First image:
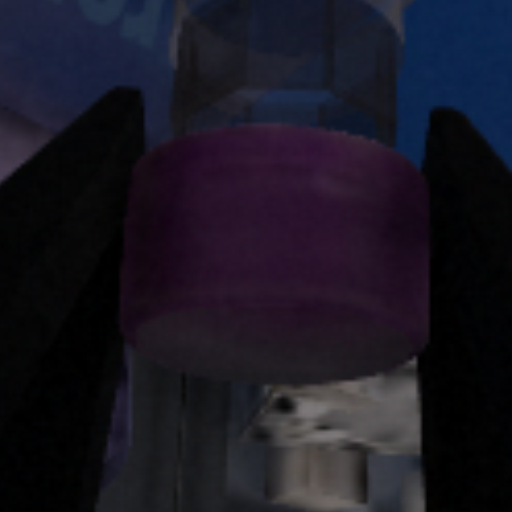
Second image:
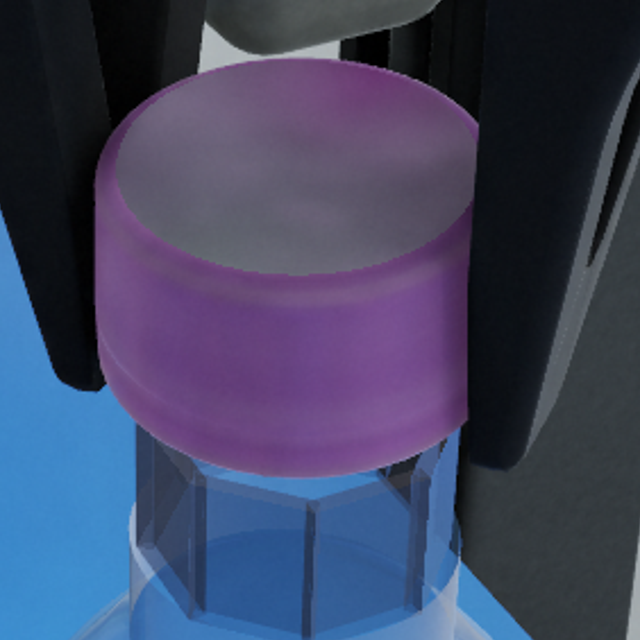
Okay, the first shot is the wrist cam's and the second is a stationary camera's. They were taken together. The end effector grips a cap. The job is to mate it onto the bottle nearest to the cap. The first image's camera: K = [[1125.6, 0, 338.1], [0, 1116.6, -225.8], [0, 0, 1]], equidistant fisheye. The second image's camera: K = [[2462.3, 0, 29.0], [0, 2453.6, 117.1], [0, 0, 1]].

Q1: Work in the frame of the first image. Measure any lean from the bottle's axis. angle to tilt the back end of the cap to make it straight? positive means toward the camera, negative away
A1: +5.6°

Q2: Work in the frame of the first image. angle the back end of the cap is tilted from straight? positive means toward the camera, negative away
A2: -5.6°

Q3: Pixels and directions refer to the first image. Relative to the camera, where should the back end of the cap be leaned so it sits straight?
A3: Toward the camera
